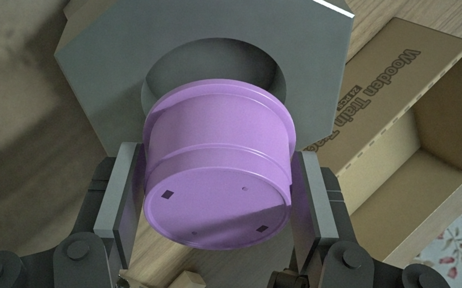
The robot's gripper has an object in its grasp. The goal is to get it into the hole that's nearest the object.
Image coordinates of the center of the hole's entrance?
[215, 102]
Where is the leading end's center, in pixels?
[219, 140]
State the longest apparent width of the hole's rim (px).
146
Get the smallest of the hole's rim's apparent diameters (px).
111
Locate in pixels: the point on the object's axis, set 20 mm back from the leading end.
[218, 180]
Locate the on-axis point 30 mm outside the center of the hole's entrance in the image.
[221, 156]
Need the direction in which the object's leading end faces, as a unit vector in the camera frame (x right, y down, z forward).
[0.00, -0.72, 0.70]
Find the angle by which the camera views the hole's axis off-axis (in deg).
41
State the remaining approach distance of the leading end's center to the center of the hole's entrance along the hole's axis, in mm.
19 mm
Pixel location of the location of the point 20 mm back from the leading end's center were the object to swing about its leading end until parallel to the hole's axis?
[224, 181]
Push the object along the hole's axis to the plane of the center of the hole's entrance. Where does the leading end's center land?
[215, 108]
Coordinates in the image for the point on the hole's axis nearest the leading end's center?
[219, 134]
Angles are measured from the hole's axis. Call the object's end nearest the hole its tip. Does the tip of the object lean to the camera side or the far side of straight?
It leans to the far side, by 3°.
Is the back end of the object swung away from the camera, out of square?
No
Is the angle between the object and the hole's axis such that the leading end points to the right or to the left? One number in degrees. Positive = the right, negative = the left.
6
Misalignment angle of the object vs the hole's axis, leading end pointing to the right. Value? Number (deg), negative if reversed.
6
